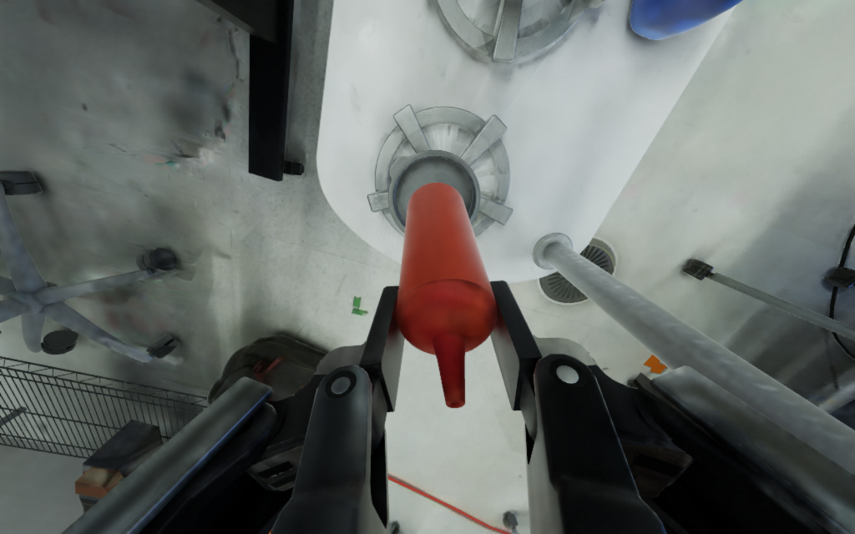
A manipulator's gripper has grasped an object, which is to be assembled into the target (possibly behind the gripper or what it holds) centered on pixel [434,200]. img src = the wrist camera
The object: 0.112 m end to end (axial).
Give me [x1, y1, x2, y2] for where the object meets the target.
[280, 80, 640, 440]
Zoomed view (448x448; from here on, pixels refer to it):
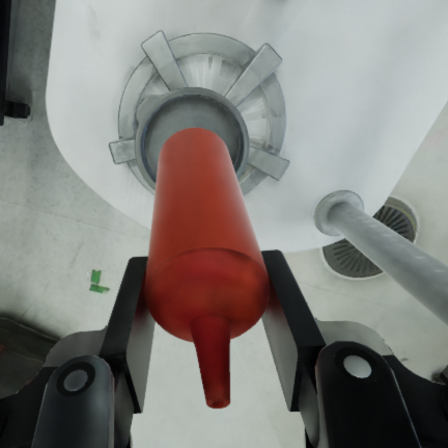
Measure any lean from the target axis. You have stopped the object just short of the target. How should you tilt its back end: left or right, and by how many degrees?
Left, 2°
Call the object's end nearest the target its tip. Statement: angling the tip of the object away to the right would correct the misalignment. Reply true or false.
true
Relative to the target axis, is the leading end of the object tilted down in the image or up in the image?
up
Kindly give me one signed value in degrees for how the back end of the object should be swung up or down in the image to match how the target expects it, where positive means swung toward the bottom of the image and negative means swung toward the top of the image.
-14°
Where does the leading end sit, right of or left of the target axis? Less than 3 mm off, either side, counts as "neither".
neither
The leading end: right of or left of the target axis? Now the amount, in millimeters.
0 mm
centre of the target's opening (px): [192, 150]
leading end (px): [193, 161]
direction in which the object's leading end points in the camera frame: [-0.02, -0.62, 0.78]
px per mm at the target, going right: 1.7
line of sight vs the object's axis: 26 degrees
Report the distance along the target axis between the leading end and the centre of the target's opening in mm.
Hard to tell from nearly end-on: roughly 25 to 44 mm. A side view would settle it.
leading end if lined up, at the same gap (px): [193, 161]
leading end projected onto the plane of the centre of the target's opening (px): [192, 149]
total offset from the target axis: 0 mm
